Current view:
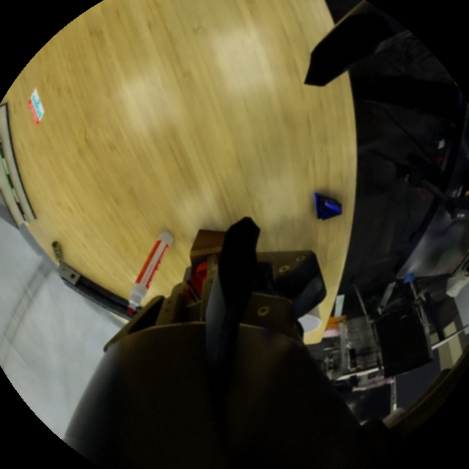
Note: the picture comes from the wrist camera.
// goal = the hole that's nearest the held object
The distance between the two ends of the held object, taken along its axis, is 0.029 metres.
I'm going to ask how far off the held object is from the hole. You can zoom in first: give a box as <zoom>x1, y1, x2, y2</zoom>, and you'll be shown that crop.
<zoom>160, 210, 260, 310</zoom>
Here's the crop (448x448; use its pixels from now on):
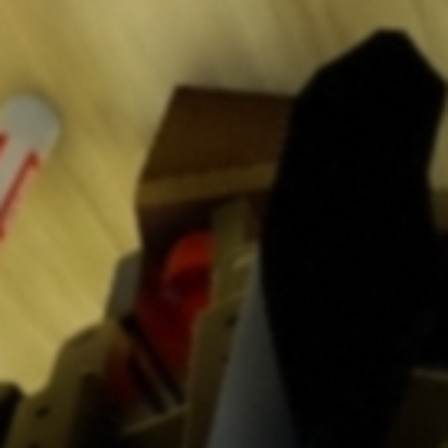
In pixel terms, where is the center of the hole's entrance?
(206, 262)
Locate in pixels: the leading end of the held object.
(205, 264)
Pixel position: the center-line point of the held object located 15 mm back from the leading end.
(205, 292)
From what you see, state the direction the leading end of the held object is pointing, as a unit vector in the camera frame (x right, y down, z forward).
[-0.15, -0.19, 0.97]
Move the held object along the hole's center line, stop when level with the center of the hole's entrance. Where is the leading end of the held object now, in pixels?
(205, 263)
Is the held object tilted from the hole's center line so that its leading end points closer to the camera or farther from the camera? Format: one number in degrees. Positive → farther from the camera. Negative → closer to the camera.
0
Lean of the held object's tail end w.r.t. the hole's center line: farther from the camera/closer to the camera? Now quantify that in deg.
0°
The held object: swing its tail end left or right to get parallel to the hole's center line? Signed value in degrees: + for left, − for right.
-3
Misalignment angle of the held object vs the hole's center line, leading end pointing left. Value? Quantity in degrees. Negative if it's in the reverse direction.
-3
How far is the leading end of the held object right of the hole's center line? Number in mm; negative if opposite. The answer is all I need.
0
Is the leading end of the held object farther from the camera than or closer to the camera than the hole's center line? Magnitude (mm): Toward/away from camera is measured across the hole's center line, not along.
0 mm
